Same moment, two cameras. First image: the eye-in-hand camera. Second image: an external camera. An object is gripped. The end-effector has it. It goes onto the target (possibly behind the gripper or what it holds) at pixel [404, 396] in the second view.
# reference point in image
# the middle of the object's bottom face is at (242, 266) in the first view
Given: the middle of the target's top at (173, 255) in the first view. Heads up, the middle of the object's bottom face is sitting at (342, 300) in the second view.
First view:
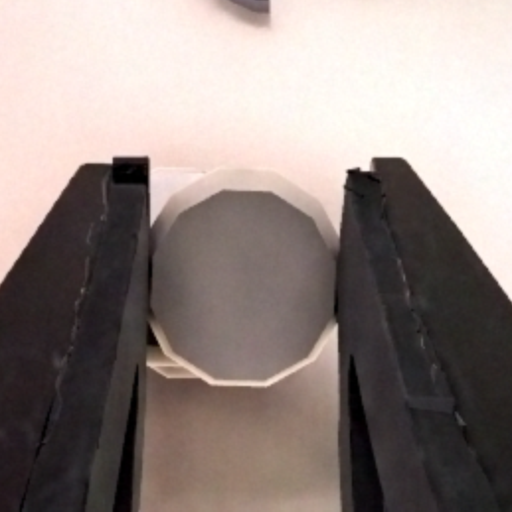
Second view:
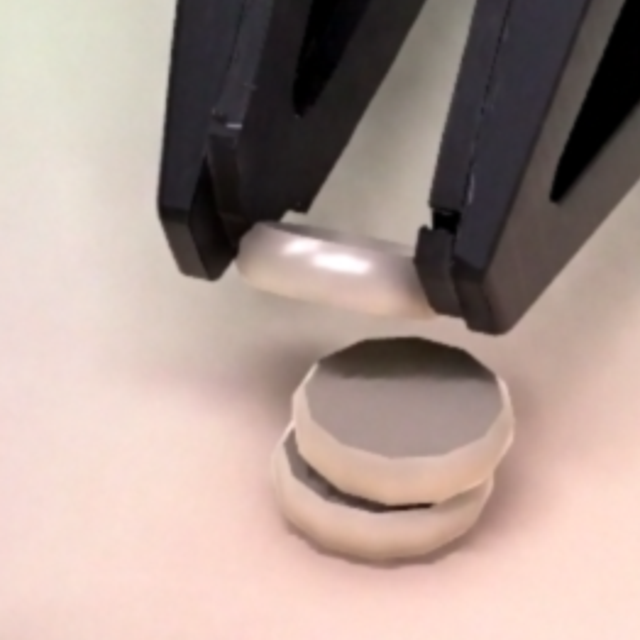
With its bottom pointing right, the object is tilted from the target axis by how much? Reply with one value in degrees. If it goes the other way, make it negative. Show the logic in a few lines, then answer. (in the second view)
Bottom at (342, 300)
10 mm back along its center line: (368, 166)
If it were straight, that would be at (347, 190)
The difference has a component of 20.3 px right
At about 13.73 px/mm, that's 20.3 / 13.73 = 1.5 mm
Its top leans asin(1.5 / 10) = 9° that way, so its bottom points left
So: -9
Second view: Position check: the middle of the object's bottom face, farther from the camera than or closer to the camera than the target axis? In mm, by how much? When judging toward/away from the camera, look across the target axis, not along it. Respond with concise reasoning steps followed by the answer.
The second view: bottom at (342, 300), target at (404, 396)
The first view: bottom at (242, 266), target at (173, 255)
Let g be the gap along the axis, d the offset away from the second view's camera, and s the offset to the right in the second view
s ≈ -4.8 mm
In the second view it looks 6.8 mm out along the axis: 0.79 g + 0.61 d = 6.8
In the first view it looks -2.0 mm out along the axis: 0.31 g - 0.95 d - 0.1 s = -2.0
Solving: g = 5.3 mm, d = 4.3 mm
So: 4.3 mm farther
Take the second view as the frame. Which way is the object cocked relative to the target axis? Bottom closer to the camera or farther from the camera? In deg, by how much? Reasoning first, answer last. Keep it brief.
If it were straight, the object would be seen about 53° from end-on
It's seen about 86° from end-on
Its top leans 86 - 53 = 33° farther from the camera, so its bottom points closer to the camera
So: 33° closer
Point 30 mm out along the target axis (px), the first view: (147, 108)
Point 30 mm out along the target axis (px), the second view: (419, 61)
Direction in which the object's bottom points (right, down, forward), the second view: [-0.19, 0.98, 0.04]
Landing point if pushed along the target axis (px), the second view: (340, 358)
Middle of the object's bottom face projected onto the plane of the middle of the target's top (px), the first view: (243, 286)
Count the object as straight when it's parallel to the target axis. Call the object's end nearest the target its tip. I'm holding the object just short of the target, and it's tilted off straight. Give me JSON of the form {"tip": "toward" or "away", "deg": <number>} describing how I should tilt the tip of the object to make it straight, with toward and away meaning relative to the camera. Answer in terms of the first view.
{"tip": "toward", "deg": 33}
